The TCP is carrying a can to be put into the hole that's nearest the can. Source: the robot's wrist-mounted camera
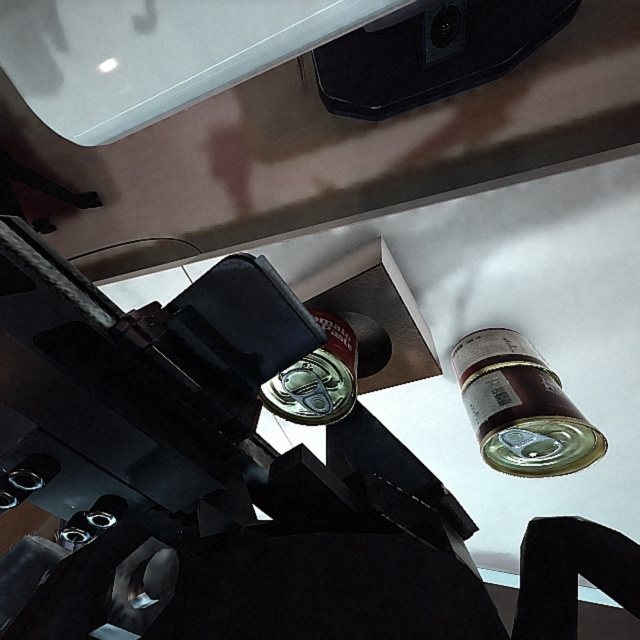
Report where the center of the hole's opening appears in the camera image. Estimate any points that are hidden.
(345, 348)

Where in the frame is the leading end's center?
(315, 344)

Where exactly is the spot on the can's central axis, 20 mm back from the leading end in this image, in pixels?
(309, 364)

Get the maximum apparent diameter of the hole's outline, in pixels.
91

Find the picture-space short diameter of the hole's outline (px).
67

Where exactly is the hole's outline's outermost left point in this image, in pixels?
(302, 338)

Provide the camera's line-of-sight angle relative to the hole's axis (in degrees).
42

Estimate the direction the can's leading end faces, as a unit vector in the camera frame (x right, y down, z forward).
[0.17, -0.48, 0.86]

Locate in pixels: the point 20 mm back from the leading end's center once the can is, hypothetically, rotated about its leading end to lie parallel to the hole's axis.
(308, 367)

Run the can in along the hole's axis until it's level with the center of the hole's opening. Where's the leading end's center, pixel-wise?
(317, 340)

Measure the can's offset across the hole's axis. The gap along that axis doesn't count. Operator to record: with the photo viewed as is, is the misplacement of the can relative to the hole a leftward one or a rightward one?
Leftward

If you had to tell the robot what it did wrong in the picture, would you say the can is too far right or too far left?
I'd say it's too far left.

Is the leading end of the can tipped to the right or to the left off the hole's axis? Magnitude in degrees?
0°

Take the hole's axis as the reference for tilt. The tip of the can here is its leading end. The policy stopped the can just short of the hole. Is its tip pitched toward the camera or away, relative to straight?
Its tip is pitched away from the camera.

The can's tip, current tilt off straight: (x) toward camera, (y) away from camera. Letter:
y

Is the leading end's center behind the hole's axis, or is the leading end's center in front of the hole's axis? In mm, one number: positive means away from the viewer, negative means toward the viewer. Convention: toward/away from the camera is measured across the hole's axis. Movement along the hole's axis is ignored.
-1

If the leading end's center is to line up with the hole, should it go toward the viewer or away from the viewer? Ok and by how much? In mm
1 mm away

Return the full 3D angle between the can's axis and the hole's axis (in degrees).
6
